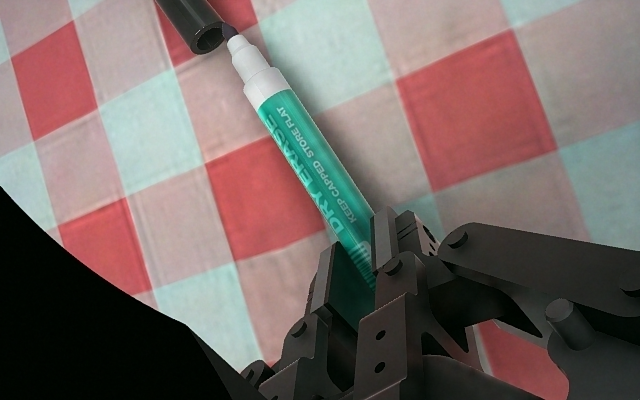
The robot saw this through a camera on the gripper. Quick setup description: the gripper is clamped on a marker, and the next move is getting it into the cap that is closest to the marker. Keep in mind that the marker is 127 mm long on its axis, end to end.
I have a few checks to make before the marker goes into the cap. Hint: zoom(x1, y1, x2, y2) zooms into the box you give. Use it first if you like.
zoom(180, 0, 280, 100)
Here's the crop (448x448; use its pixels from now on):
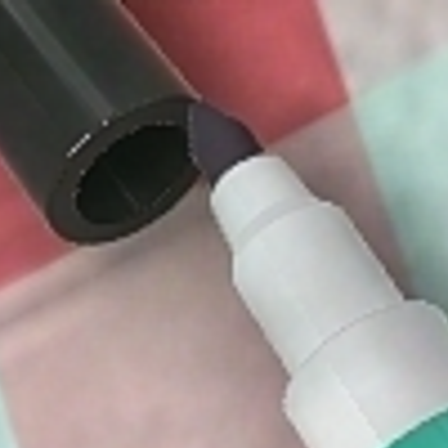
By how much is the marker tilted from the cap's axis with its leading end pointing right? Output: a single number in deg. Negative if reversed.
+4
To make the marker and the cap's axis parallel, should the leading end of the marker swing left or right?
left
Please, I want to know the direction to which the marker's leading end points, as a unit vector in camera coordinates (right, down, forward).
[-0.53, -0.83, 0.18]
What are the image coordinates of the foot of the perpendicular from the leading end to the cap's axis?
(140, 182)
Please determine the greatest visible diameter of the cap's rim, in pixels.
133 px
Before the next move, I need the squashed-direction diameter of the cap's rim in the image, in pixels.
72 px
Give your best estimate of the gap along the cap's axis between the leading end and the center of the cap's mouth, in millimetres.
0.9 mm
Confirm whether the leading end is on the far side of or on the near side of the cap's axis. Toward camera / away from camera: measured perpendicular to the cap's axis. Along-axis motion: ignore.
near side
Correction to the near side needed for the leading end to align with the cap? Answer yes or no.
no
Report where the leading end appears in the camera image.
(195, 104)
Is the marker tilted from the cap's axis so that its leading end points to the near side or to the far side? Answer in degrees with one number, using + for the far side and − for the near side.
-1
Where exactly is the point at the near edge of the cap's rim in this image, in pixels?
(110, 146)
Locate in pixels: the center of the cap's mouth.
(134, 175)
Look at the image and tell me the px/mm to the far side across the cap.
6.6
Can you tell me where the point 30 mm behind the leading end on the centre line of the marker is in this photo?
(387, 397)
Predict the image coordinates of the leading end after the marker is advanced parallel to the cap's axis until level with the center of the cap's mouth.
(189, 96)
